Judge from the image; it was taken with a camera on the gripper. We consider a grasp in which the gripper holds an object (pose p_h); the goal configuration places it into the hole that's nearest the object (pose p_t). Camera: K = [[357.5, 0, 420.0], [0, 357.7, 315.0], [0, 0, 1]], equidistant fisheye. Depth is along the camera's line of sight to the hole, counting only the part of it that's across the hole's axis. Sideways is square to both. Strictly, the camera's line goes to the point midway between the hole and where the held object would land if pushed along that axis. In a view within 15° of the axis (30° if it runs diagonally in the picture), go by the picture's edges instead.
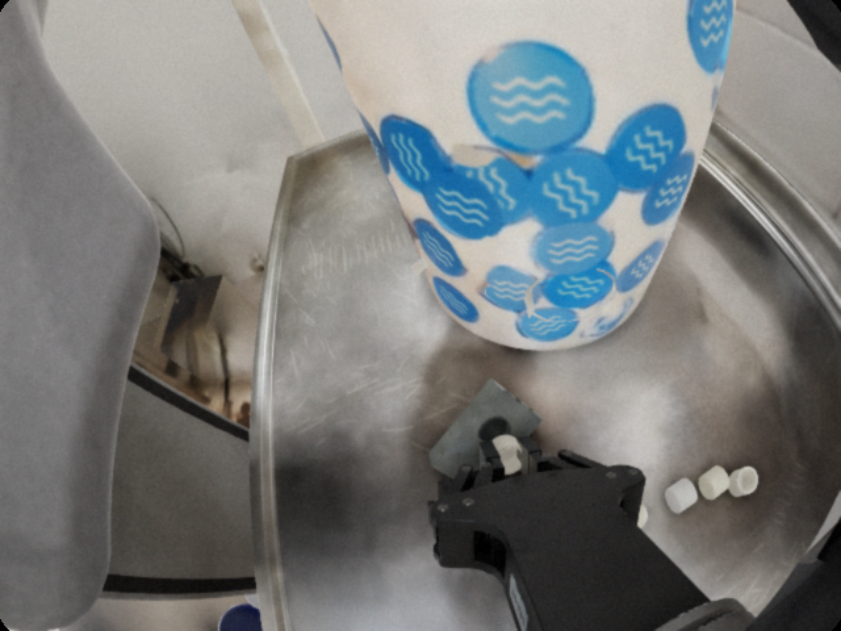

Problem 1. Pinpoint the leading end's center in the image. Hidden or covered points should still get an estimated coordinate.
(502, 448)

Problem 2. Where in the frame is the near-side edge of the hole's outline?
(486, 419)

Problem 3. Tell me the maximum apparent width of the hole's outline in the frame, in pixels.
34

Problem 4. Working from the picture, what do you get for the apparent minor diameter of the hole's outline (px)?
29

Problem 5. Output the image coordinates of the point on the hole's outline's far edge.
(502, 444)

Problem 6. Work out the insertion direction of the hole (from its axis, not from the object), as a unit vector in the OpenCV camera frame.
[-0.07, -0.09, 0.99]

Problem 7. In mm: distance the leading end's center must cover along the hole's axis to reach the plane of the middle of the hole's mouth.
0.6 mm

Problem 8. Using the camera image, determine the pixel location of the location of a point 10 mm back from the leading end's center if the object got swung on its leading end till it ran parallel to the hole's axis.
(508, 456)

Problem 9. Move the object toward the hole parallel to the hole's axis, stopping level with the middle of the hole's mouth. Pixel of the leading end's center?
(502, 447)

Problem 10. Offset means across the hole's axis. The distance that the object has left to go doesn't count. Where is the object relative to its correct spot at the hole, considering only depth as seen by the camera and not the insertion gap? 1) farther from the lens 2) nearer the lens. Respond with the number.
1

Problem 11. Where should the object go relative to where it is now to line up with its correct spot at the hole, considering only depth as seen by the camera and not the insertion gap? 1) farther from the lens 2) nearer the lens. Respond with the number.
2

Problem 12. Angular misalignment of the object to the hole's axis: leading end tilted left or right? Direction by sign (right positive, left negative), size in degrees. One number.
3

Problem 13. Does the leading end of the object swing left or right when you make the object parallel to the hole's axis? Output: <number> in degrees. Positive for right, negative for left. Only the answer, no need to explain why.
-3

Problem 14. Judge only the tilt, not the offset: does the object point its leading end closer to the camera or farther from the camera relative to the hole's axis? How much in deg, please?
0 degrees
